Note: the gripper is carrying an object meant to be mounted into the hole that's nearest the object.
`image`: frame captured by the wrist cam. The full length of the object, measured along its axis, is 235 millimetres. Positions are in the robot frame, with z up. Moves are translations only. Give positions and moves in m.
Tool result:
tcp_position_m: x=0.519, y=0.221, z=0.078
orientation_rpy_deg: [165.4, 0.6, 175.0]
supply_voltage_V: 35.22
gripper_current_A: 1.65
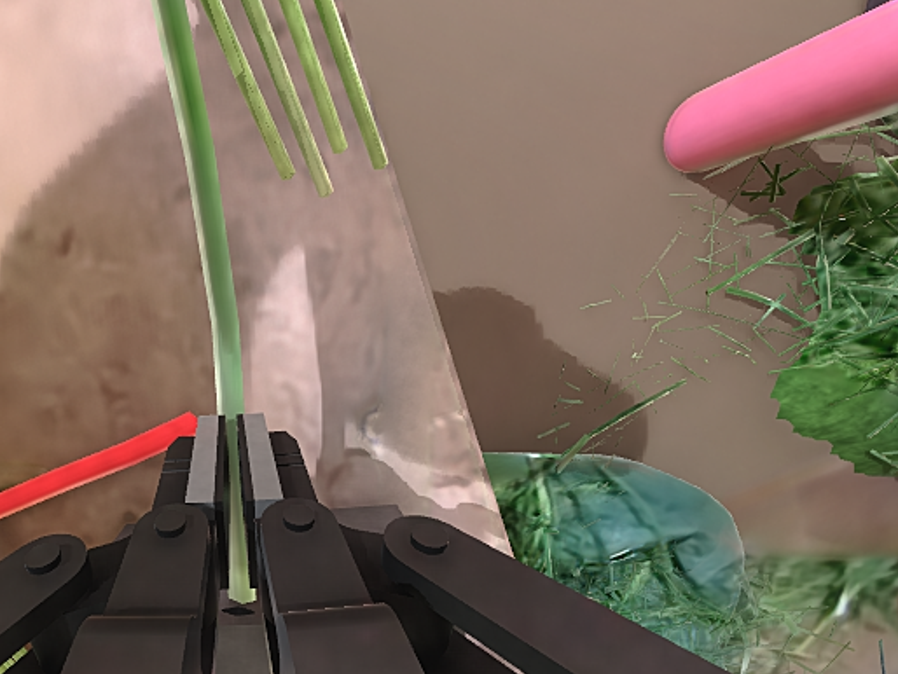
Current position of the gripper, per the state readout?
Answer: x=0.519, y=0.221, z=0.078
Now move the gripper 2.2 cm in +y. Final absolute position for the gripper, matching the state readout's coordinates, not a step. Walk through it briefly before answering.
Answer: Now at x=0.519, y=0.221, z=0.078
Move by x=0.000, y=0.022, z=0.000
x: 0.519 + 0.000 = 0.519
y: 0.221 + 0.022 = 0.243
z: 0.078 + 0.000 = 0.078
Answer: x=0.519, y=0.243, z=0.078
